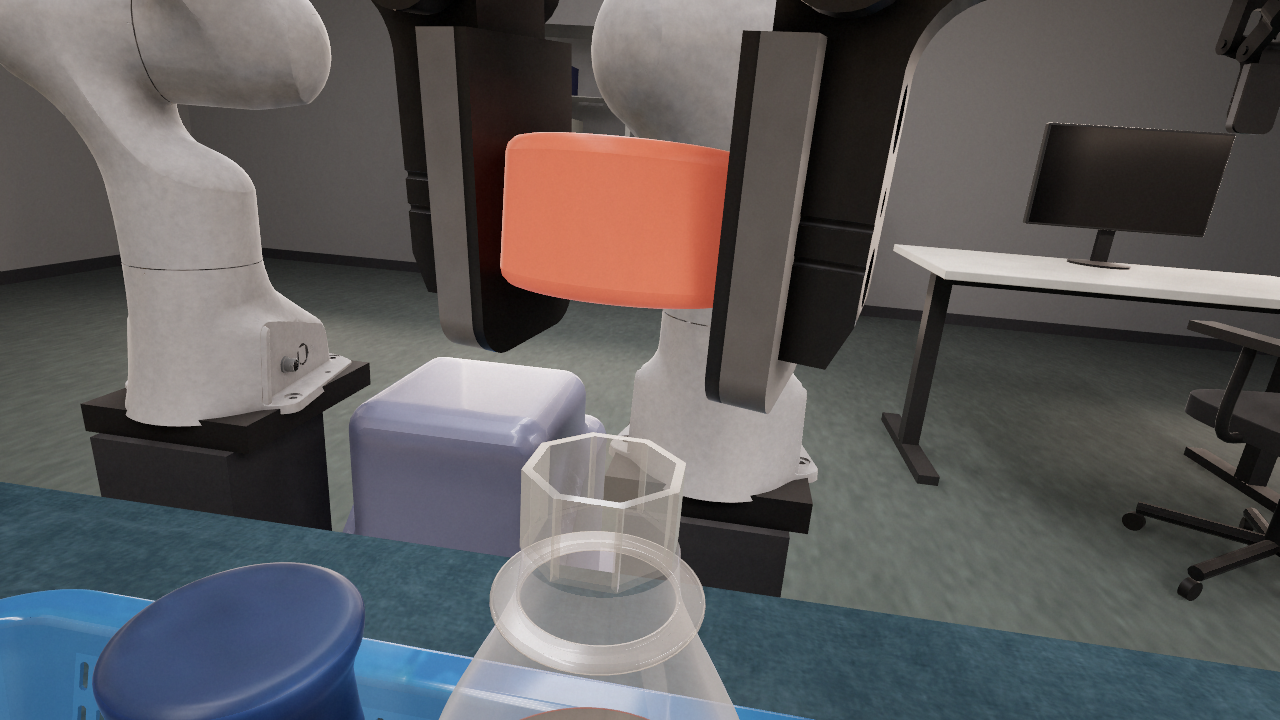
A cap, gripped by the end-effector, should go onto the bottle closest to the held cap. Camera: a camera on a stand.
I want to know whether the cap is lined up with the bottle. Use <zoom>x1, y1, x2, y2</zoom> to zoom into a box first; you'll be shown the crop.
<zoom>350, 0, 1030, 680</zoom>
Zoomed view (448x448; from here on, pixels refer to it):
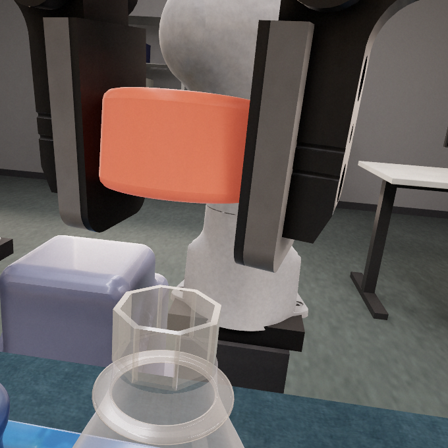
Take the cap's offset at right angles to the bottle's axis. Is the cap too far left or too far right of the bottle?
right
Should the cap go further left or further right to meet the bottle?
left
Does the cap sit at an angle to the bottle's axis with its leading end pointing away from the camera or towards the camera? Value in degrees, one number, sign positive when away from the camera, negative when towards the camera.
-4
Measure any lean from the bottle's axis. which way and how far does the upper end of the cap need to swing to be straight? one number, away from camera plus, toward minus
-4°
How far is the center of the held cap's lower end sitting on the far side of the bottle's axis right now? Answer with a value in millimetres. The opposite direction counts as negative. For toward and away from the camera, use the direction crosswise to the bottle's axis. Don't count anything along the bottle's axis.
-7.2
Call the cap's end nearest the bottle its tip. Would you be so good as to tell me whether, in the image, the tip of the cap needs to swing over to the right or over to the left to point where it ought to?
It needs to swing 2° over to the right.
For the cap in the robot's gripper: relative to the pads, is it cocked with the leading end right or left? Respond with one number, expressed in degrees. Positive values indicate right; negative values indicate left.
+1
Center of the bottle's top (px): (168,306)
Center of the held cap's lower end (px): (179,191)
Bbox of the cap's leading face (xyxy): [99, 180, 258, 205]
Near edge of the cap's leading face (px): (179,203)
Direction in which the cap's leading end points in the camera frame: [-0.10, 0.97, 0.23]
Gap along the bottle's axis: 27.3 mm
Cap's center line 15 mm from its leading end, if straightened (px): (184,106)
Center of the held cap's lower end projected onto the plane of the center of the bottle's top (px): (171,322)
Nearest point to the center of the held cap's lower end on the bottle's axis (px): (175,184)
